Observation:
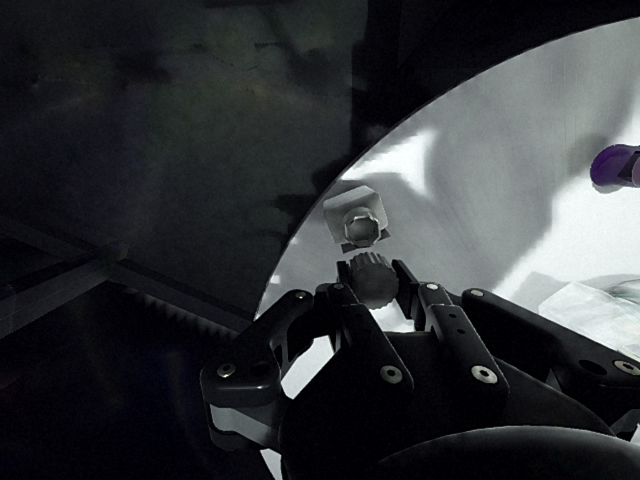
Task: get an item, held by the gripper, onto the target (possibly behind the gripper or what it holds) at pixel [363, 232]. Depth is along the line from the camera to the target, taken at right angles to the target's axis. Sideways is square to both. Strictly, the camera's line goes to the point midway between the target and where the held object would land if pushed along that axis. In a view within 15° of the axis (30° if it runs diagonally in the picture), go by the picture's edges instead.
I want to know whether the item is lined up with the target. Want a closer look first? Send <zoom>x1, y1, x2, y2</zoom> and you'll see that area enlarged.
<zoom>320, 170, 460, 310</zoom>
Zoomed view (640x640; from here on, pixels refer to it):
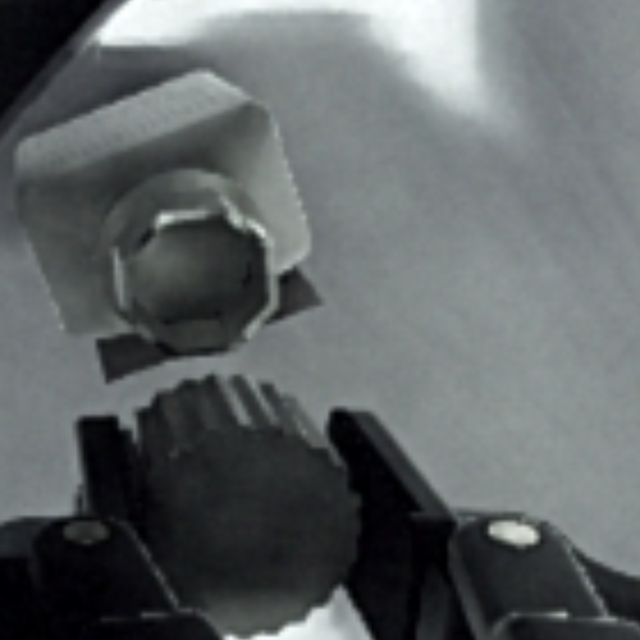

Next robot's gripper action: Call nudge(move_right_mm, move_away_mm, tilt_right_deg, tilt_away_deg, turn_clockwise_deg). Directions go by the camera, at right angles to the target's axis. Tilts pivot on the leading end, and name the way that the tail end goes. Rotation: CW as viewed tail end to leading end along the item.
nudge(10.4, -18.0, -1, 0, 0)
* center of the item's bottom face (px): (216, 477)
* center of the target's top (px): (199, 285)
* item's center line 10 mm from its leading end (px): (230, 507)
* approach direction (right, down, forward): [0.01, -0.30, 0.95]
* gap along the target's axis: 30.3 mm
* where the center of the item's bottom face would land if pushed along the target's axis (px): (186, 400)
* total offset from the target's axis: 20.7 mm
